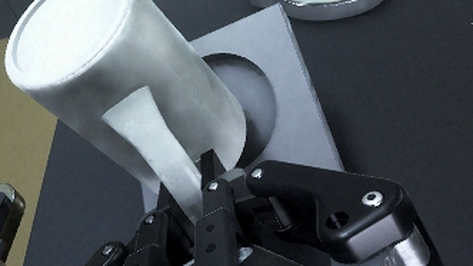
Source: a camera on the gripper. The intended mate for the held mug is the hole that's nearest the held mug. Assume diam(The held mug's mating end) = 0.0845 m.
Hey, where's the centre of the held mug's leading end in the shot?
[187, 136]

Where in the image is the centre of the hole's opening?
[214, 111]

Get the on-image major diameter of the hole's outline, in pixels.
126 px

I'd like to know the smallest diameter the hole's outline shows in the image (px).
114 px

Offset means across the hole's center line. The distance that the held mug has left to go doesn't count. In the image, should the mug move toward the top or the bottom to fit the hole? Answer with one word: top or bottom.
top

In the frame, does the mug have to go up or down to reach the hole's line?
It has to go up in the frame.

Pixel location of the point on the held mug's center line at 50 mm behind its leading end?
[150, 101]

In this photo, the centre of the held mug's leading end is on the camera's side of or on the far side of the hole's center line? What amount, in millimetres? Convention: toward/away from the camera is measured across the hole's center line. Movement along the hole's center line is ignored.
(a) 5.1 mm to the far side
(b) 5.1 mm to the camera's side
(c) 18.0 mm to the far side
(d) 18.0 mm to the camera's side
a

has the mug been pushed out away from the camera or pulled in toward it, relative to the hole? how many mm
pushed out away from the camera, 5.1 mm

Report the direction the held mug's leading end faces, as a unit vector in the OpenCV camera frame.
[0.44, 0.52, 0.73]

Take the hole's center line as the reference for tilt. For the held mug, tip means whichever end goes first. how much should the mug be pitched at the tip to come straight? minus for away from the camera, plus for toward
-6.0°

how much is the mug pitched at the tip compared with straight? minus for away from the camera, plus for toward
+6.0°

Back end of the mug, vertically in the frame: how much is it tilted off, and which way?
12.1°, up

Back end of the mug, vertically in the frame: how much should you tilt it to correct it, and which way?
12.1°, down

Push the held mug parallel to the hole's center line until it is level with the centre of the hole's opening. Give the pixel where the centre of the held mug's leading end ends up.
[193, 139]

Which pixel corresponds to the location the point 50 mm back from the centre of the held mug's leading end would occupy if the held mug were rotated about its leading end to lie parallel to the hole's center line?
[147, 120]

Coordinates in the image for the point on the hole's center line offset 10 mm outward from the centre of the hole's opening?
[208, 108]
